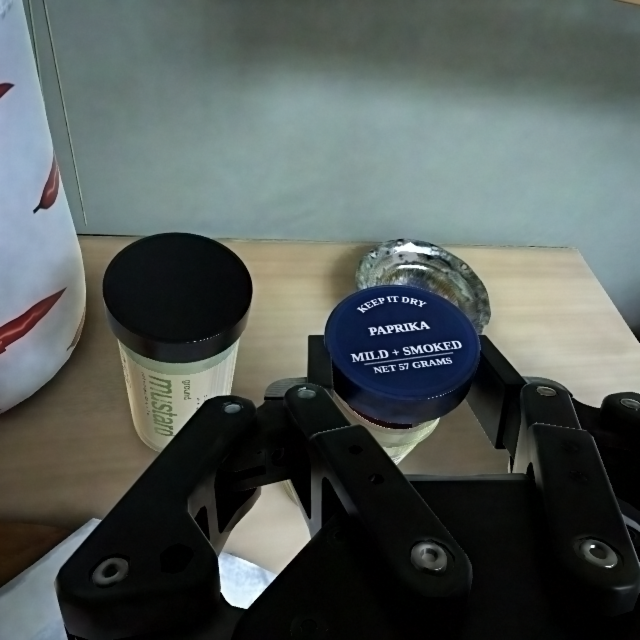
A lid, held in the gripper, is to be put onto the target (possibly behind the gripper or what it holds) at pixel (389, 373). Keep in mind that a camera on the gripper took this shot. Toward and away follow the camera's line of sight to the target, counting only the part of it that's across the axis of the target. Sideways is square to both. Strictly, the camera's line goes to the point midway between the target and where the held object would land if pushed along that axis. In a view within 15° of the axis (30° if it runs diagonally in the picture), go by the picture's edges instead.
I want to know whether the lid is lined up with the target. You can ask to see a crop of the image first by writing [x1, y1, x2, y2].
[240, 220, 500, 480]
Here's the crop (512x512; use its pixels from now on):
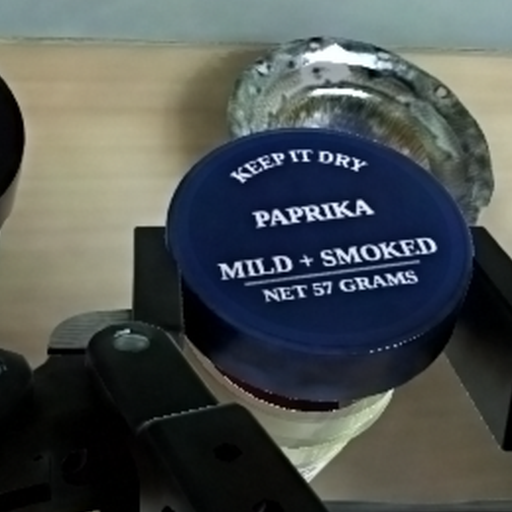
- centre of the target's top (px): (293, 302)
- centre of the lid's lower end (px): (309, 275)
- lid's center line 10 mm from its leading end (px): (316, 237)
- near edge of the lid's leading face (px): (238, 380)
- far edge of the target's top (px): (346, 223)
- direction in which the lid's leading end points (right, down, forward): [-0.01, 0.69, 0.72]
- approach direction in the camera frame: [-0.22, 0.58, 0.78]
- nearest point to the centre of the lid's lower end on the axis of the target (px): (308, 279)
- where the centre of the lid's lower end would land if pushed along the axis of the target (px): (294, 297)
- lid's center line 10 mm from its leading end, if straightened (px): (330, 244)
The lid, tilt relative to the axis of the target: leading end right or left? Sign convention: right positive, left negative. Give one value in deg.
14
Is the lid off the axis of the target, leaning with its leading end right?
yes
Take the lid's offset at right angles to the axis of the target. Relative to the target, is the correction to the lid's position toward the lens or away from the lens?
Toward the lens
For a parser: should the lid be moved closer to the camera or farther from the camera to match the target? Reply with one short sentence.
It should be moved closer to the camera.
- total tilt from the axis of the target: 14 degrees
